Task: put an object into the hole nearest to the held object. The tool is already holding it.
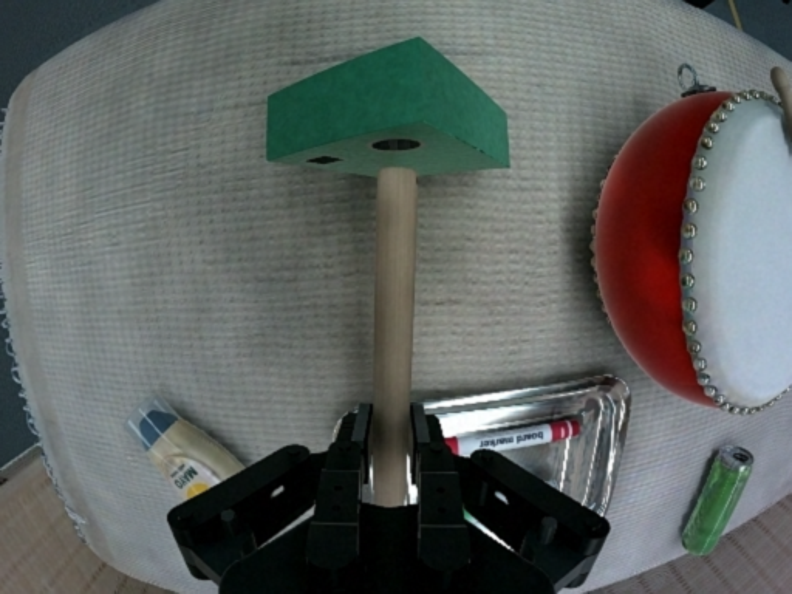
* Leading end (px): (397, 169)
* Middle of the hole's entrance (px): (396, 145)
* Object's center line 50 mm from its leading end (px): (394, 288)
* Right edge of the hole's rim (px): (420, 144)
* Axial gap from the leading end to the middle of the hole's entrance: 13 mm
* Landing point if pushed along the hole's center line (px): (396, 139)
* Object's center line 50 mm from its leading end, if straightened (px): (401, 288)

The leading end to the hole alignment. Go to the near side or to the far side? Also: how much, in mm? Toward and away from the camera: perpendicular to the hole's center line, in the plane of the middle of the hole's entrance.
Hard to tell from this view: probably between 4 mm to the far side and 17 mm to the far side. A closer look or another angle would help.
